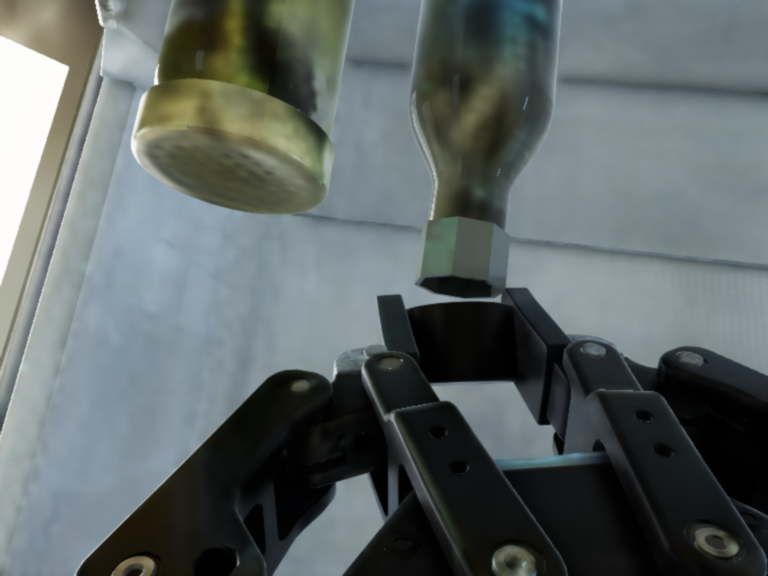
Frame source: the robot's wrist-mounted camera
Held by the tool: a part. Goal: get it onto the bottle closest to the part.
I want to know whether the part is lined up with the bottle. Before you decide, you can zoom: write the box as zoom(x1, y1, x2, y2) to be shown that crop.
zoom(410, 250, 580, 420)
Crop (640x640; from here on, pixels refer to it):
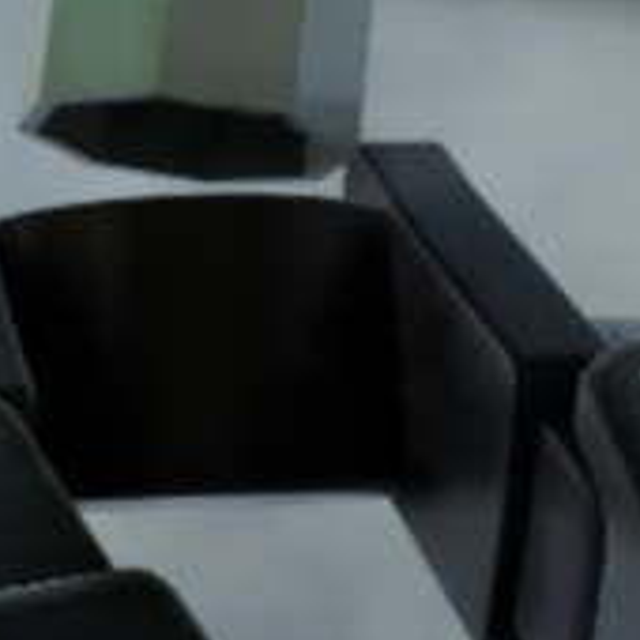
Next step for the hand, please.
Tilt the part's tail end 9.4 deg left and 4.2 deg towards the camera, pivoting on its leading end. Shift the part 3.5 mm away from the camera. Then guide it straight on.
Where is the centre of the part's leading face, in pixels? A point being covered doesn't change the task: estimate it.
(175, 225)
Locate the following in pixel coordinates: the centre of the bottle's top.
(183, 143)
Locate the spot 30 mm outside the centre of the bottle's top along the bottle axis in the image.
(139, 546)
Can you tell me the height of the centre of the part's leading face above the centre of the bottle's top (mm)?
7.1
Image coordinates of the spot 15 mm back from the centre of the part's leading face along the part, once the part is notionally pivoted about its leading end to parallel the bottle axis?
(153, 431)
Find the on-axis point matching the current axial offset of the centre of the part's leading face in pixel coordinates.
(173, 235)
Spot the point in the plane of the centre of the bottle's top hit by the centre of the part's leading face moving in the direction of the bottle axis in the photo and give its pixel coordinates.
(186, 131)
